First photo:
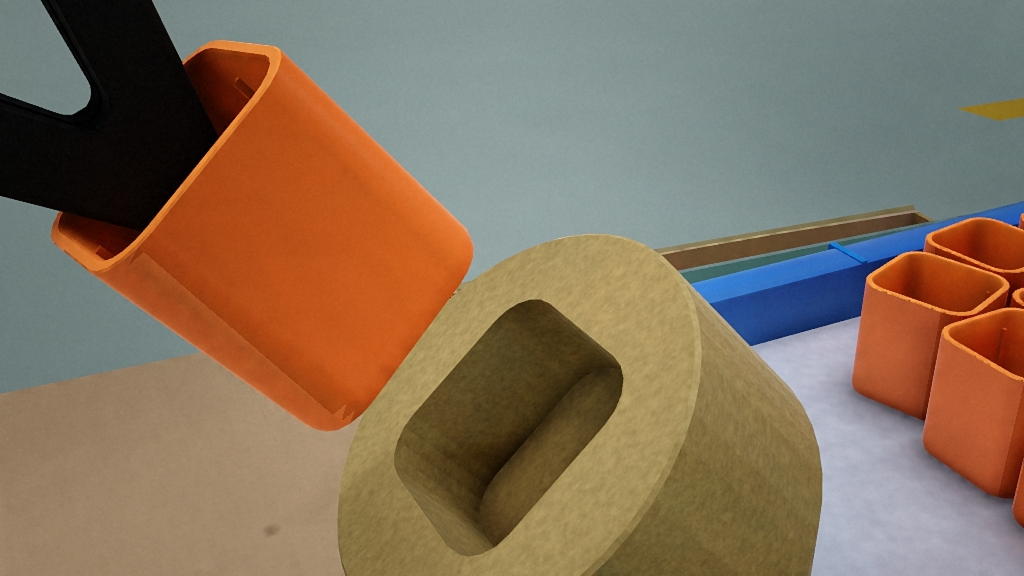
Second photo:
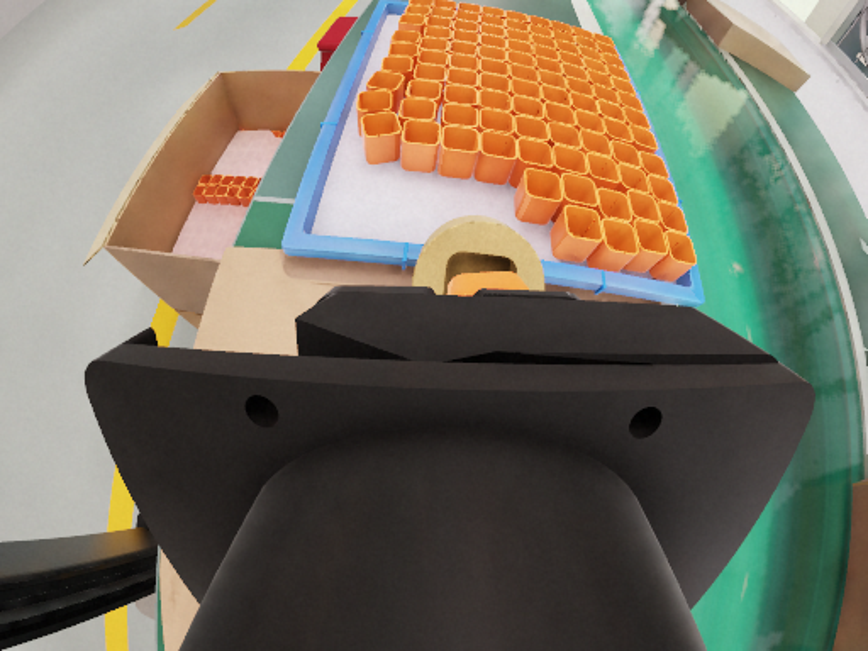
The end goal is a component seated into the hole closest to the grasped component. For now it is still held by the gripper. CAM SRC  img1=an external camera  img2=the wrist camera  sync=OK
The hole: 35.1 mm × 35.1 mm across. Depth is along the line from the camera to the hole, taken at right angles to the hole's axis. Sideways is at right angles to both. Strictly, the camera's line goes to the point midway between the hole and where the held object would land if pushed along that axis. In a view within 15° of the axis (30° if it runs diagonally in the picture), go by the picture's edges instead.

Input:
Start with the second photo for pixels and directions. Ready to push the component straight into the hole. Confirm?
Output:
No. Roll the component 10.9° clockwise, as seen from its rear end. Then push it straight in.
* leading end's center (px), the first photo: [364, 315]
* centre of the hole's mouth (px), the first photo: [501, 419]
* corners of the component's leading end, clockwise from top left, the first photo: [382, 205], [496, 244], [343, 451], [248, 379]
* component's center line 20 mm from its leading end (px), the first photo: [253, 224]
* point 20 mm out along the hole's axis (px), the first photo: [410, 348]
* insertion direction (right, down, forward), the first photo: [0.61, 0.55, 0.57]
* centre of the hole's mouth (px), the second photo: [479, 288]
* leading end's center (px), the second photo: [486, 307]
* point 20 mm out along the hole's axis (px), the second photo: [482, 300]
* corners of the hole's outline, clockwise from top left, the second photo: [448, 249], [519, 258], [508, 325], [440, 317]
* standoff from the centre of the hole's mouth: 29 mm
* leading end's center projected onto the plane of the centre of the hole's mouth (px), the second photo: [480, 289]
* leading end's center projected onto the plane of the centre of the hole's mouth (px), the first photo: [501, 422]
